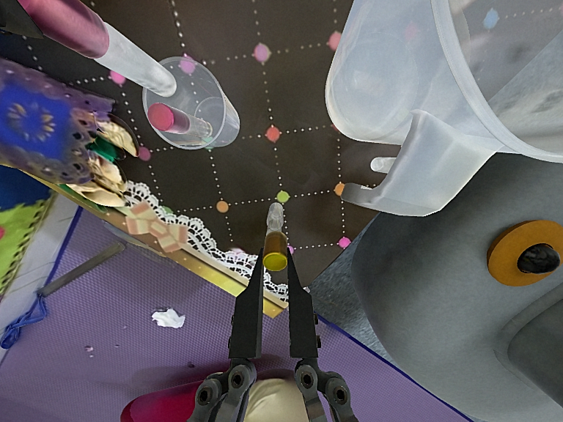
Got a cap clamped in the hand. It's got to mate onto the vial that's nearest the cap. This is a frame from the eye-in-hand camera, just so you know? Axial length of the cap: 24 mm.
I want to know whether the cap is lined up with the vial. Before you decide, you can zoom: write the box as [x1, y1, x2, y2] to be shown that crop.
[230, 200, 330, 300]
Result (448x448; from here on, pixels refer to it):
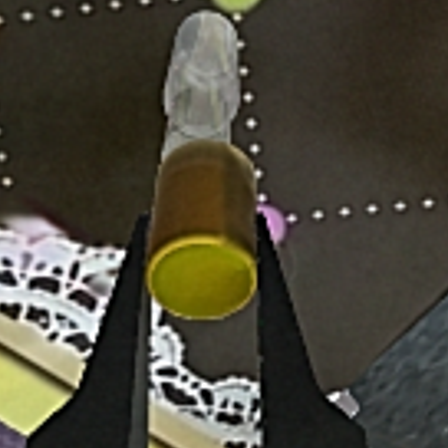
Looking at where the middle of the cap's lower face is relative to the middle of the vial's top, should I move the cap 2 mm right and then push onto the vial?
Not yet. That move goes the wrong way. Swing the cap's rear end 11.7 degrees to the near side, pivoting on its leading end. Shift the cap 2 mm left. Then guide it straight on.
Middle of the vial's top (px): (196, 155)
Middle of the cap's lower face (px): (206, 179)
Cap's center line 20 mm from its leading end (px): (202, 263)
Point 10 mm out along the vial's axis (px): (194, 180)
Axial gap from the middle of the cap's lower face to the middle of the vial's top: 10 mm
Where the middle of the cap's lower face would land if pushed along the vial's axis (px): (207, 154)
